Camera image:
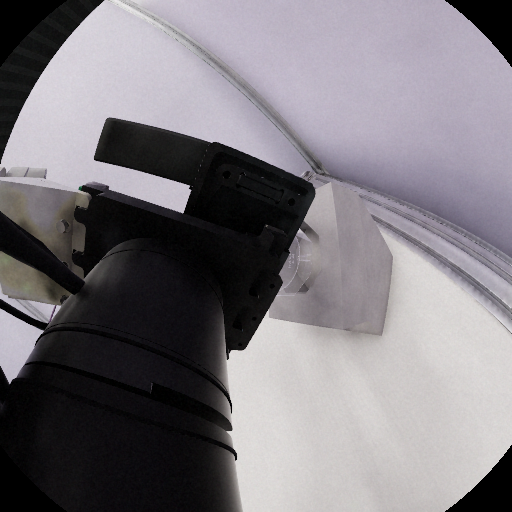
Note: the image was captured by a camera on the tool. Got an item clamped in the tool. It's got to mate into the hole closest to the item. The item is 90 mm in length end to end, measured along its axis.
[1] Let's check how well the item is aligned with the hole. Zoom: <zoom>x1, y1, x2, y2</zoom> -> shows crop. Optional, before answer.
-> <zoom>230, 190, 390, 350</zoom>
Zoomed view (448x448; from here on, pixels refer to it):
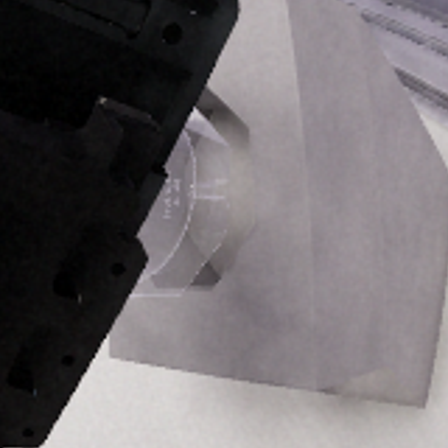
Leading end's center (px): (161, 201)
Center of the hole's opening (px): (178, 188)
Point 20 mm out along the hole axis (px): (132, 186)
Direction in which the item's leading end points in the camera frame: [0.84, 0.19, 0.50]
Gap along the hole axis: 14.5 mm
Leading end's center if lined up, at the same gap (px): (145, 187)
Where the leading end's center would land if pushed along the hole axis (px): (194, 201)
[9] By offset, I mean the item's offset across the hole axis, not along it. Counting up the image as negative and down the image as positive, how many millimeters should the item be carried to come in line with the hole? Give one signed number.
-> -4.5 mm
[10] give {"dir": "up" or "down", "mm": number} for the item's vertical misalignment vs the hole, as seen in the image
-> {"dir": "down", "mm": 4.5}
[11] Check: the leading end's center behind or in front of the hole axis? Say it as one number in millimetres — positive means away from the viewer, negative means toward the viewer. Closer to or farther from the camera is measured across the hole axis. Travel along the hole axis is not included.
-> -8.5
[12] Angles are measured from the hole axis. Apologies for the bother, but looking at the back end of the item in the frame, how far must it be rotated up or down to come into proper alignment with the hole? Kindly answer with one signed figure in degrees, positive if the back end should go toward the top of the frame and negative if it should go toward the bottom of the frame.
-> -9°
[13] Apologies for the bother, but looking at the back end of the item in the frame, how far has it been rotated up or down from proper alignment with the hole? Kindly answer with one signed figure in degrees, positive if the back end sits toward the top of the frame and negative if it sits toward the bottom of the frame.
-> +9°
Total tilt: 9°
